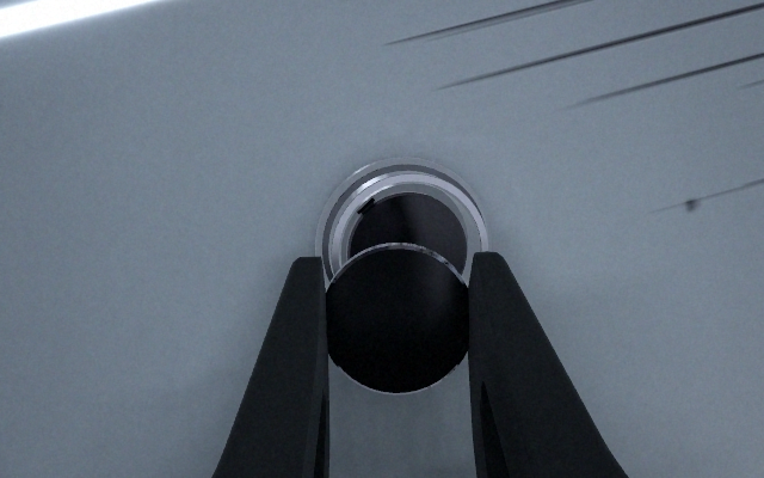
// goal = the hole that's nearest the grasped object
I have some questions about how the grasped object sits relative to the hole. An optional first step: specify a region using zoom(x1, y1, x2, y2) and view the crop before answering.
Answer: zoom(190, 118, 550, 478)
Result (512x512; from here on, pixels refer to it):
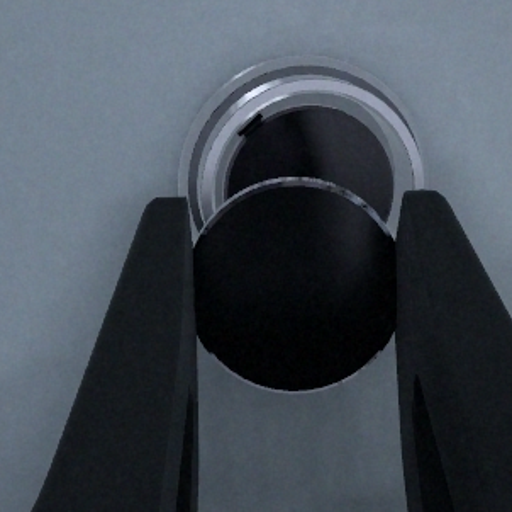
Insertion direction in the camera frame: [-0.13, -0.17, 0.98]
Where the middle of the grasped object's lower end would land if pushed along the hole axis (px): (261, 226)
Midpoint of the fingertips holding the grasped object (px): (294, 229)
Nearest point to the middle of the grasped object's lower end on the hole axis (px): (356, 239)
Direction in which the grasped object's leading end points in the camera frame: [-0.02, -0.18, 0.98]

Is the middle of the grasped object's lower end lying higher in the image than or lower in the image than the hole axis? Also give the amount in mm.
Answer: Lower, 4 mm

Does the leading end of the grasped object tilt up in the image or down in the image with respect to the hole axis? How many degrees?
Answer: 0°

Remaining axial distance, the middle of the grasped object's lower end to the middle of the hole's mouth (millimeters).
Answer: Hard to tell when looking along the axis: about 22 to 36 mm. A look from the side would help.
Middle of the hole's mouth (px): (314, 192)
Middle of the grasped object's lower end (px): (294, 280)
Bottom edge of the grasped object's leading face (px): (293, 383)
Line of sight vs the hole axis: 14°
